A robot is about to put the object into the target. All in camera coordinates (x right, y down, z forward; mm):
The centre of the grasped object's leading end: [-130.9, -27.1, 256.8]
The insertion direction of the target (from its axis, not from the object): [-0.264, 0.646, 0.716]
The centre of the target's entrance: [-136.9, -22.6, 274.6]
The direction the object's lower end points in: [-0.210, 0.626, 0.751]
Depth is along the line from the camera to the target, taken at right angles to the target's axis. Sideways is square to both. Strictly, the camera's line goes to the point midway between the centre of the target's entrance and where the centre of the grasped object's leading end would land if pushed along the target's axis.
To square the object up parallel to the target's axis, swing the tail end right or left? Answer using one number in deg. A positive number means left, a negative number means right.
-4
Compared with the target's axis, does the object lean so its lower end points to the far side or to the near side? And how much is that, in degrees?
far side, 1 degree
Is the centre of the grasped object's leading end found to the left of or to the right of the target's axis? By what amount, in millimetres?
left, 1.8 mm
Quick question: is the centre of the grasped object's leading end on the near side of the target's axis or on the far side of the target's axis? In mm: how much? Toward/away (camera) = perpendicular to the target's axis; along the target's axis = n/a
near side, 8.5 mm
